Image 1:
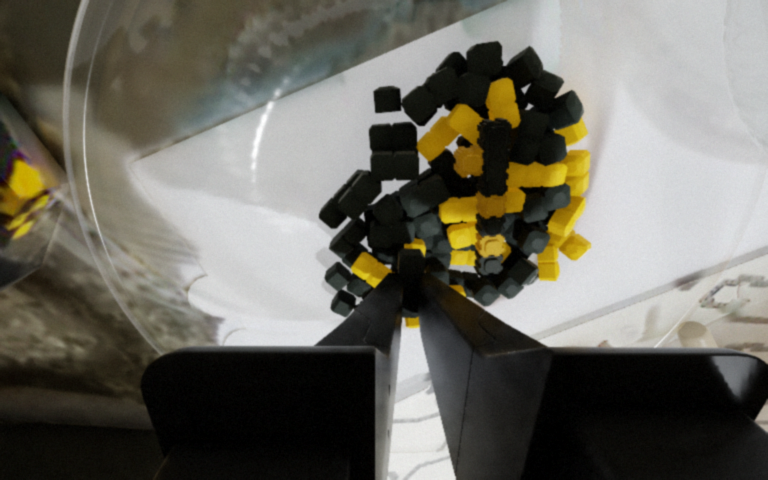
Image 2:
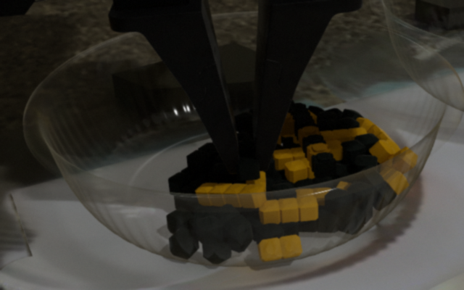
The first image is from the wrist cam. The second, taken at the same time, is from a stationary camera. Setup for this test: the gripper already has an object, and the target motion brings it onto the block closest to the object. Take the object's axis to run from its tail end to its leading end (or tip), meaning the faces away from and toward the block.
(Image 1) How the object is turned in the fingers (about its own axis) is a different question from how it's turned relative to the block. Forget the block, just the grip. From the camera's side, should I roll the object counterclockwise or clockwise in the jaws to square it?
counterclockwise
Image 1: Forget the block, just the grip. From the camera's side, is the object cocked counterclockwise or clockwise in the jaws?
clockwise
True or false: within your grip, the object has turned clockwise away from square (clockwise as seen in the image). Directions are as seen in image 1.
True
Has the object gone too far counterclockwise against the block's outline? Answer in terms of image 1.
Yes
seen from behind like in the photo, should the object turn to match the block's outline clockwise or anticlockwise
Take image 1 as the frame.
clockwise
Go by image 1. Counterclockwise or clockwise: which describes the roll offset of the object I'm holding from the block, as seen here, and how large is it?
Counterclockwise, 2.5°.
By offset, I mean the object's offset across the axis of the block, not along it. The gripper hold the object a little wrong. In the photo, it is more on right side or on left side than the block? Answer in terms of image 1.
Left side
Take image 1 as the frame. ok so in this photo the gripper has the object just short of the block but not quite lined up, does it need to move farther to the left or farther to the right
farther to the right
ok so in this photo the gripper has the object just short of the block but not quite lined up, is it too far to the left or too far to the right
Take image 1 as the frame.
too far to the left
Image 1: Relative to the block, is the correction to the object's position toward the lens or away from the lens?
Toward the lens
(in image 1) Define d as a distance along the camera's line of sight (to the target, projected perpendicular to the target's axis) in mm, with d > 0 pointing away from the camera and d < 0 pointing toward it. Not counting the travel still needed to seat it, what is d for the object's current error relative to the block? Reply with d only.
2.1
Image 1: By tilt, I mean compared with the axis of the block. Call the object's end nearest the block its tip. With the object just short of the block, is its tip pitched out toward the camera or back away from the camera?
Back away from the camera
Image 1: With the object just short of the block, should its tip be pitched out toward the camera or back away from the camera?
Out toward the camera
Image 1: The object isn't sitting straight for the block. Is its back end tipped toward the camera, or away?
Toward
